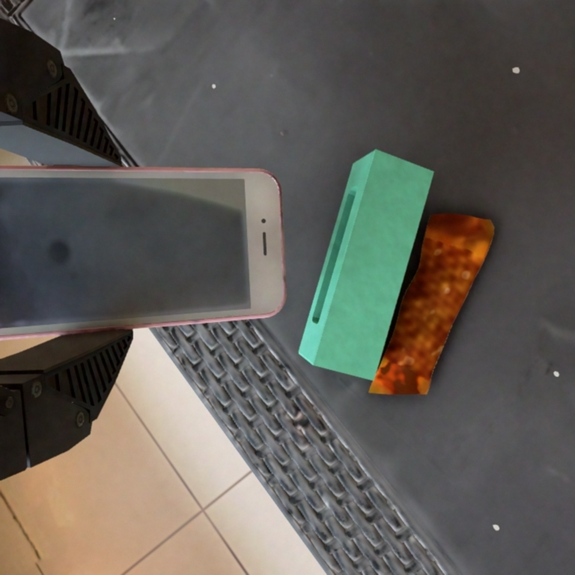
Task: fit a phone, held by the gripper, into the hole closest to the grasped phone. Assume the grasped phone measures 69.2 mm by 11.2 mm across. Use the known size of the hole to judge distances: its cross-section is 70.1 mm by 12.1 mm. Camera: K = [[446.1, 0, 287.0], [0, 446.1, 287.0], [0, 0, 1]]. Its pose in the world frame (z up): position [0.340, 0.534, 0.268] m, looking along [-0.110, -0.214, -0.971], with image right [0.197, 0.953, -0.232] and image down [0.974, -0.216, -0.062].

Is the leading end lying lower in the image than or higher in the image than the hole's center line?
Lower
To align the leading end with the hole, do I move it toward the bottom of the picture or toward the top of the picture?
Up
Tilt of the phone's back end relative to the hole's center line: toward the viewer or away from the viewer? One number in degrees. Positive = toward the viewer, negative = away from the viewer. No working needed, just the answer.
7
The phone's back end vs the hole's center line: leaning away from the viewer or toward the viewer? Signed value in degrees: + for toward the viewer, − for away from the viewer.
7
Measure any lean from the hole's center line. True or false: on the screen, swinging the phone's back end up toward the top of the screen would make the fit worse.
False
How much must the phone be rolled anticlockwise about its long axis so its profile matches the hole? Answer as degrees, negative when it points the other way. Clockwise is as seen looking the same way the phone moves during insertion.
0
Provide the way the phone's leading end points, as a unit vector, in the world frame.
[0.09, 0.86, -0.50]
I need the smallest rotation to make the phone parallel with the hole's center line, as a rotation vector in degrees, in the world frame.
[0, -10, -17]
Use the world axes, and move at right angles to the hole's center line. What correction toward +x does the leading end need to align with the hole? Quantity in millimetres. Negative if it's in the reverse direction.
-2.1
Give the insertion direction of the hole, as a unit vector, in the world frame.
[0.43, 0.78, -0.45]
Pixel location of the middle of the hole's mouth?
(334, 254)
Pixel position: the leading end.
(282, 243)
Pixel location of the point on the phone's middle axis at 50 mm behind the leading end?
(175, 247)
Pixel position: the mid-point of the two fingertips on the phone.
(104, 250)
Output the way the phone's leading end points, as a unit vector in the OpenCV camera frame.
[0.96, -0.06, 0.29]
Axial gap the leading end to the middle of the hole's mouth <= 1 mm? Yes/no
No
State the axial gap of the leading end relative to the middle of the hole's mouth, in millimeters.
26.4 mm
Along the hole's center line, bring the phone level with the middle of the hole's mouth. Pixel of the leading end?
(332, 259)
